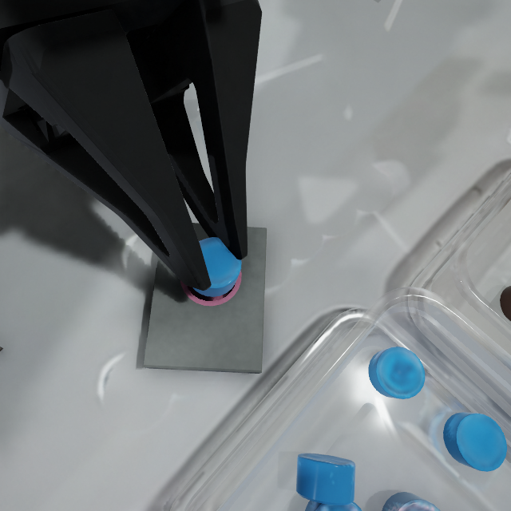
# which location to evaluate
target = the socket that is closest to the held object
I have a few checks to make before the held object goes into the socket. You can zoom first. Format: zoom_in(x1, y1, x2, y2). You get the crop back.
zoom_in(150, 220, 260, 330)
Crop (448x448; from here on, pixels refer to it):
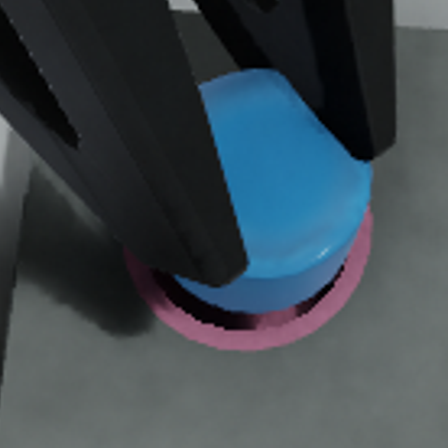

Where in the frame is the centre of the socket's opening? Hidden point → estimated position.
(247, 226)

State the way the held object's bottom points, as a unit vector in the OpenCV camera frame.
[-0.17, 0.40, 0.90]

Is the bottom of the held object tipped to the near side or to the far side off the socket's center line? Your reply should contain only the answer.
Near side

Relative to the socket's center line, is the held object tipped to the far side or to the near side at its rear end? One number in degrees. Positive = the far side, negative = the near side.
4

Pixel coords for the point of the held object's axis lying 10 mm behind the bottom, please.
(260, 176)

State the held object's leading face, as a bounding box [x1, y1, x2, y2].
[149, 123, 354, 315]

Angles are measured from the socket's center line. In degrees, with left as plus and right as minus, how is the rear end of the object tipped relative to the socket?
-6°

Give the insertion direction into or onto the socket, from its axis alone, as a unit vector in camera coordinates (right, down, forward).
[-0.08, 0.33, 0.94]

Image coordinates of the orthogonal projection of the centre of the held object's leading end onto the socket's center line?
(246, 218)

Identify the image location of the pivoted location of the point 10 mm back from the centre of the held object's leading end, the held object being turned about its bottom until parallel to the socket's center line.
(249, 184)

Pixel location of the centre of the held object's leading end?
(253, 217)

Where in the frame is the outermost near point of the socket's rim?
(258, 330)

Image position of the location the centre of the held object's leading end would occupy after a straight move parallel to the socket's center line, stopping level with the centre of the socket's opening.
(253, 225)

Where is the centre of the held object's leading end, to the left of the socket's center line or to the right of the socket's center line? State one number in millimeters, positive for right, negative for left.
0.6

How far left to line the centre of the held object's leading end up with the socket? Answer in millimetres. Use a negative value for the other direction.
0.6

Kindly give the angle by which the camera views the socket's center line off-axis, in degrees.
16

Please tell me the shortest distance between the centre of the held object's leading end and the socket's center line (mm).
0.6
